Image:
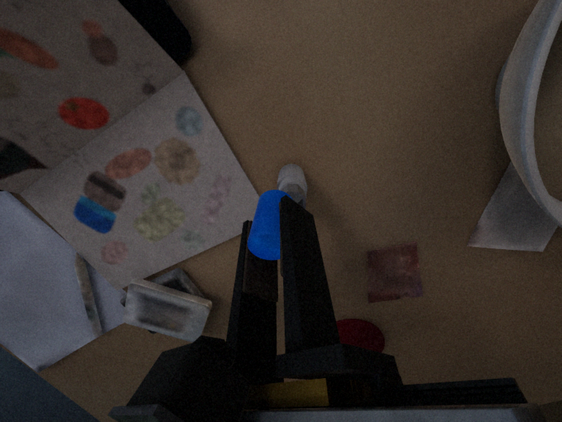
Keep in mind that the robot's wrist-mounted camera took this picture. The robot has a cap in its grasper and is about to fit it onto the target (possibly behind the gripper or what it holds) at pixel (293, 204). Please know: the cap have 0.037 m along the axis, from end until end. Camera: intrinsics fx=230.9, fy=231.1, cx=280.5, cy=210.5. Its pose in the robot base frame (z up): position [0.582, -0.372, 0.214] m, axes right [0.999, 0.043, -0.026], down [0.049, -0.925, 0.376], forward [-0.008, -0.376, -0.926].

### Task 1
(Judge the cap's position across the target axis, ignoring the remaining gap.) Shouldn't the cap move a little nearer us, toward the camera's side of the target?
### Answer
No

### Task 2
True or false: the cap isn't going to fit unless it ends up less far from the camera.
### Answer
False

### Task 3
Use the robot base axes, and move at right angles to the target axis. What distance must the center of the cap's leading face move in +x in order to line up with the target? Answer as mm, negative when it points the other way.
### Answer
11.3

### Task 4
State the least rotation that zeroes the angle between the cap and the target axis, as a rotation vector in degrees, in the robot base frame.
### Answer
[-20, 4, 0]

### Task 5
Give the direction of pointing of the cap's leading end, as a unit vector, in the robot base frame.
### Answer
[0.06, 0.35, -0.94]

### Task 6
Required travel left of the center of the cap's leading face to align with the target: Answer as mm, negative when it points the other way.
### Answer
-11.3

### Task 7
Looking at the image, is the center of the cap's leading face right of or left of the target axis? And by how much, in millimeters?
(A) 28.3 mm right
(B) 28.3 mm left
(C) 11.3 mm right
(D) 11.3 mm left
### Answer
D

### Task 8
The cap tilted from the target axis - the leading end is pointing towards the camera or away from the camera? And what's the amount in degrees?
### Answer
towards, 20°

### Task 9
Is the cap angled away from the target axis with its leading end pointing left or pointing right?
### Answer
right

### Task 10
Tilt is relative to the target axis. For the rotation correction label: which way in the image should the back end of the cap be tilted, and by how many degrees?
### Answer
Right, 4°
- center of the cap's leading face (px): [276, 204]
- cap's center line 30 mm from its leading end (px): [270, 238]
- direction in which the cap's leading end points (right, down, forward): [0.10, -0.67, 0.74]
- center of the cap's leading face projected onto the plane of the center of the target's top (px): [276, 201]
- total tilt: 21°
